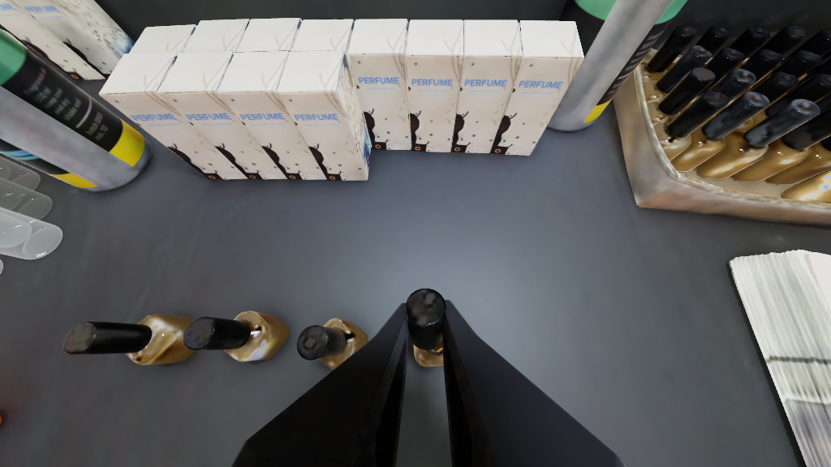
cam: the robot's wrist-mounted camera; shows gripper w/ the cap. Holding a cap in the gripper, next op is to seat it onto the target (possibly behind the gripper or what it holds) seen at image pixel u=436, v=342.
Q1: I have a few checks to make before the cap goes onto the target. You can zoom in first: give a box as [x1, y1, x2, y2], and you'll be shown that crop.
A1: [380, 300, 480, 400]
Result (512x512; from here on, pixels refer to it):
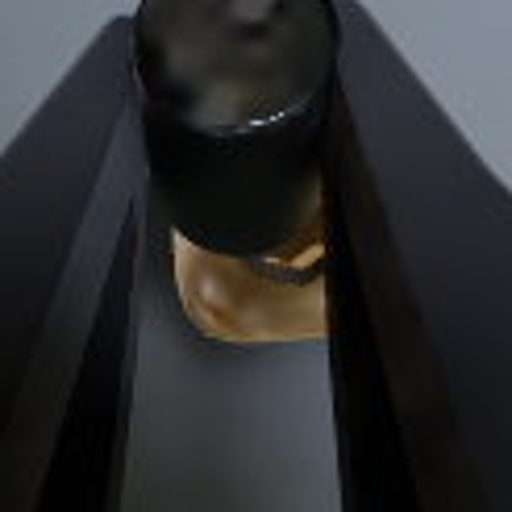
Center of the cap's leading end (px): [236, 169]
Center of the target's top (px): [292, 217]
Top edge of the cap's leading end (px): [235, 85]
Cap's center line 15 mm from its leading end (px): [236, 105]
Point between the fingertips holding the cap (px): [233, 65]
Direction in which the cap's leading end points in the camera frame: [0.03, 0.64, 0.76]

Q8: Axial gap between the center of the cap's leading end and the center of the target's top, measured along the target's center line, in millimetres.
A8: Unclear from nearly end-on: about 1 to 15 mm. A side view would settle it.
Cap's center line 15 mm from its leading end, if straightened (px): [238, 161]
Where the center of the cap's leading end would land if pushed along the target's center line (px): [236, 171]

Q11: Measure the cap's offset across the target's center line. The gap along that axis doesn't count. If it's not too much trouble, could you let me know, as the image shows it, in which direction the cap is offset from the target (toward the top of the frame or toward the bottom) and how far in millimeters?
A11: Toward the top of the frame, 4.0 mm

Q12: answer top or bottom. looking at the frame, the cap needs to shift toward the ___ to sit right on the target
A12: bottom

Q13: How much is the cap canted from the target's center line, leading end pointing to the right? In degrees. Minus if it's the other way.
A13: 0

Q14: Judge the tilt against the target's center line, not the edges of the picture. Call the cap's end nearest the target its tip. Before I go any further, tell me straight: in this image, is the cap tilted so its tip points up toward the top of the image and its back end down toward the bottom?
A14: No
